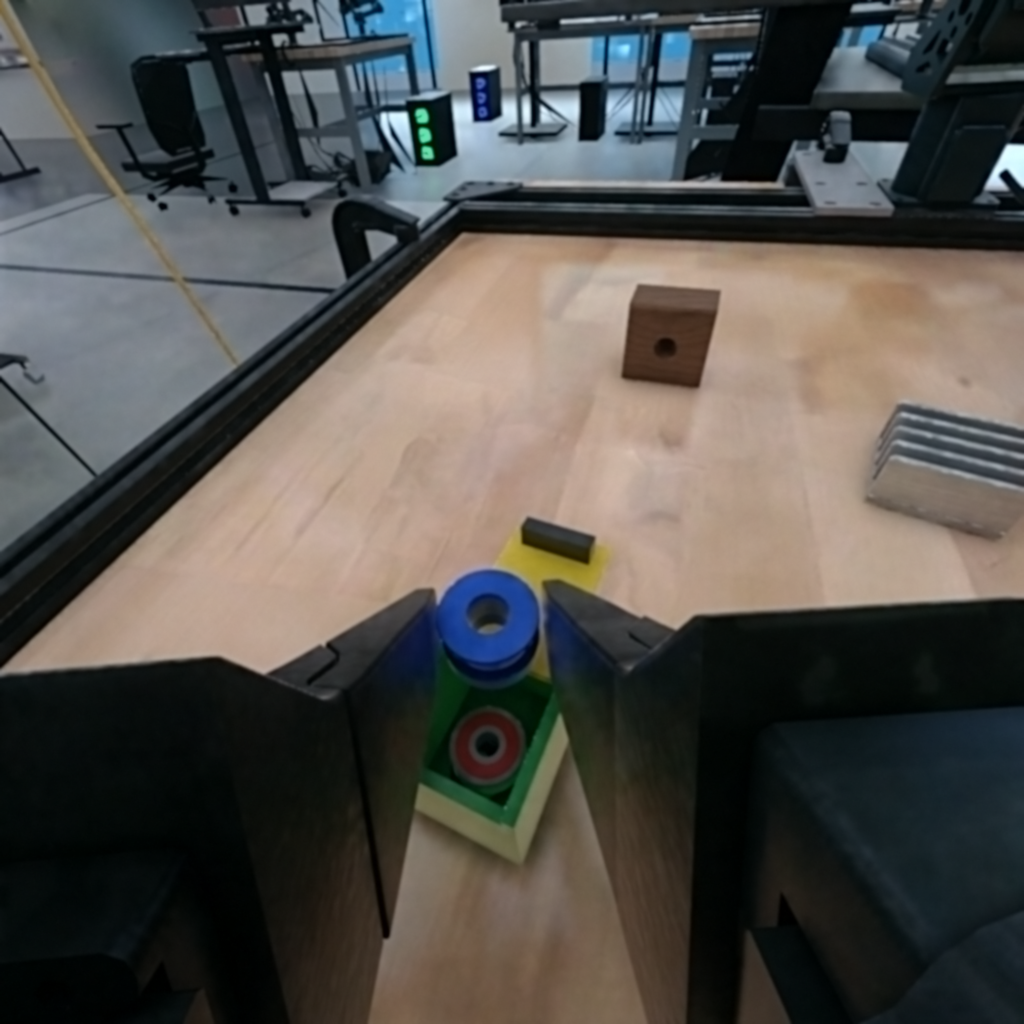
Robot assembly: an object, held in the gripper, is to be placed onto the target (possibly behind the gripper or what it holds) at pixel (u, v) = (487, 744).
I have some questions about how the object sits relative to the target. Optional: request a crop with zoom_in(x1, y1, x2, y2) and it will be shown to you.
zoom_in(390, 550, 670, 830)
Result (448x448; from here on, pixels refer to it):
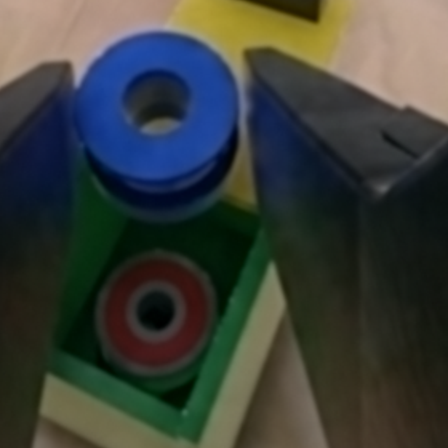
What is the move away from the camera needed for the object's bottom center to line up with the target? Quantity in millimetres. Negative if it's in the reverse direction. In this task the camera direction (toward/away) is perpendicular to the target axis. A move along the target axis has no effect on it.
-8.5
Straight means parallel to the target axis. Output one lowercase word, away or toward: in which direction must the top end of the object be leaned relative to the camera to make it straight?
away
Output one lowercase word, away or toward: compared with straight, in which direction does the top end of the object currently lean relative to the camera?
toward
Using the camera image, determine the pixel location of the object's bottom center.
(164, 148)
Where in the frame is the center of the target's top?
(155, 310)
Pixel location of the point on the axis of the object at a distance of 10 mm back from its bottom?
(159, 115)
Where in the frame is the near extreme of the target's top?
(167, 377)
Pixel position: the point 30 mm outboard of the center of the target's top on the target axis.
(134, 222)
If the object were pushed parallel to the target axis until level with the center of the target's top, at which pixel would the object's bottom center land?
(180, 248)
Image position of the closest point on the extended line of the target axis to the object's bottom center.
(133, 217)
